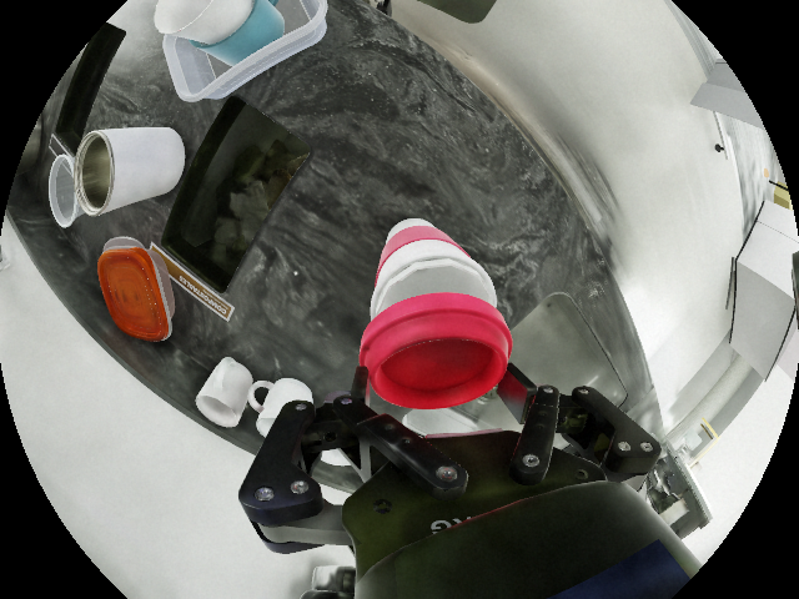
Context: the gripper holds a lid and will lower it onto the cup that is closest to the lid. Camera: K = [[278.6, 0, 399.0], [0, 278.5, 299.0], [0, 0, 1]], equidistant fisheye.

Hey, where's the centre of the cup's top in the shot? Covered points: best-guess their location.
(437, 320)

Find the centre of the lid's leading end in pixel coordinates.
(435, 348)

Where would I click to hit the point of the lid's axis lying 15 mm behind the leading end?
(438, 368)

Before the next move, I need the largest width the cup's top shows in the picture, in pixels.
119

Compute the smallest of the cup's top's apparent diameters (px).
99

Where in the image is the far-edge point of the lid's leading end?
(446, 383)

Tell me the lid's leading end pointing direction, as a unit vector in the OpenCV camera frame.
[-0.03, -0.67, 0.74]

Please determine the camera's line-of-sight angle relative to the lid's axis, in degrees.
53

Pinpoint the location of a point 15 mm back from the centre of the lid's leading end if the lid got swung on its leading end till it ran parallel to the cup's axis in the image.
(439, 364)

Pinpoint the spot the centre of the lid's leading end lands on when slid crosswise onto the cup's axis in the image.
(443, 340)

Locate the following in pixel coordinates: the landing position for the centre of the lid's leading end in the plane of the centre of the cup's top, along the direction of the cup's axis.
(430, 328)

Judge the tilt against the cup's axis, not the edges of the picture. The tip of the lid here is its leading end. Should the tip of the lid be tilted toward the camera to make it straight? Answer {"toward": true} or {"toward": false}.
{"toward": false}

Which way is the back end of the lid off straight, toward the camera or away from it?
Away from the camera, by 13°.

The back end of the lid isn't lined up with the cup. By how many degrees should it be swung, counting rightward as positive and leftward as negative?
+5°

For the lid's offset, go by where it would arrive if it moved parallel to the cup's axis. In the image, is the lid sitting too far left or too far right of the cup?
Left

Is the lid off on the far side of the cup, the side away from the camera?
Yes

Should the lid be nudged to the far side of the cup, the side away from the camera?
No
